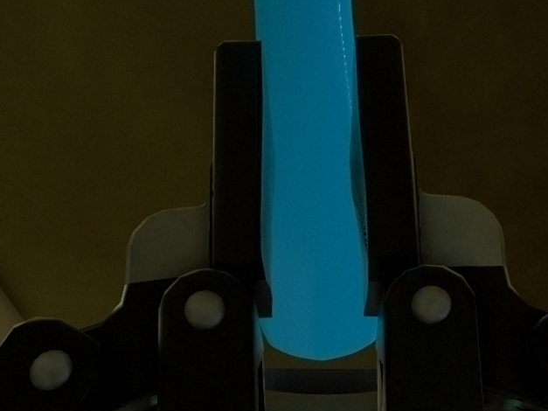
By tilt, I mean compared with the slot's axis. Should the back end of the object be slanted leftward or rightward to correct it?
It should be slanted rightward.
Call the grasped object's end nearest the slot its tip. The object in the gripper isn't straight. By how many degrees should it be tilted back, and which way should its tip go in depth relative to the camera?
9.9°, tip toward the camera
